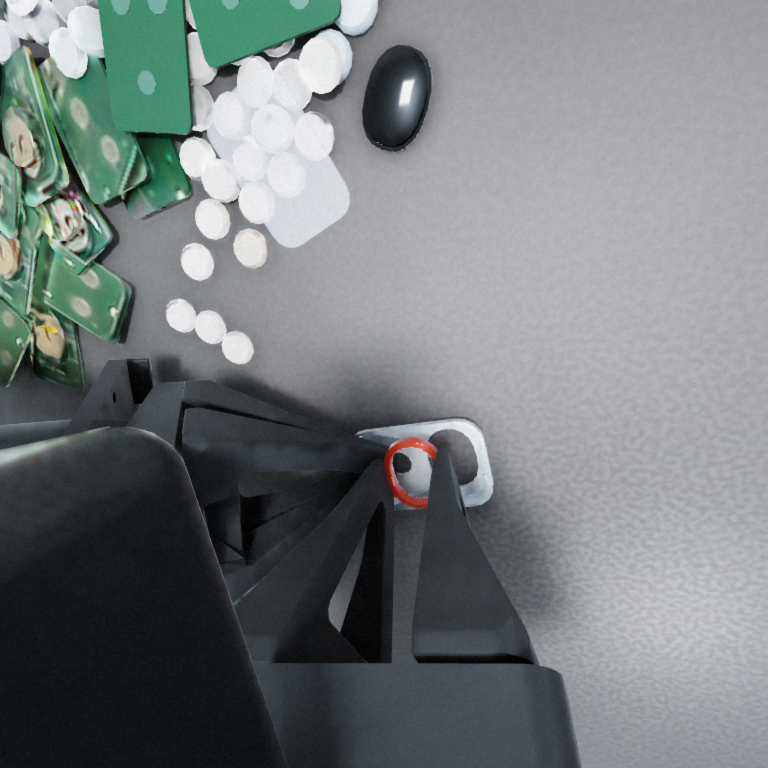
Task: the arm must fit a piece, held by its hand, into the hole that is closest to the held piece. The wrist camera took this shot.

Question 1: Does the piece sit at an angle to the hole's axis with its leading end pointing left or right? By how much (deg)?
3.1° left
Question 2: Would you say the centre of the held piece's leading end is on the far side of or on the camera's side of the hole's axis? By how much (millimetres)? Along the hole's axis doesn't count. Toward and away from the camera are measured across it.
2.2 mm to the camera's side
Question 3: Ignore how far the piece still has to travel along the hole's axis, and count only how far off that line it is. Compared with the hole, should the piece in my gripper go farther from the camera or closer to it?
It should go farther from the camera.
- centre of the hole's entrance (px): (418, 468)
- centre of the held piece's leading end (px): (416, 470)
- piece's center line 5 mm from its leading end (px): (414, 478)
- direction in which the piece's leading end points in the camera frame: [0.21, -0.36, 0.91]
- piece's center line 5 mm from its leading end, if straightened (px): (414, 478)
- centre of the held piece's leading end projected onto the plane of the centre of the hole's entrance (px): (419, 463)
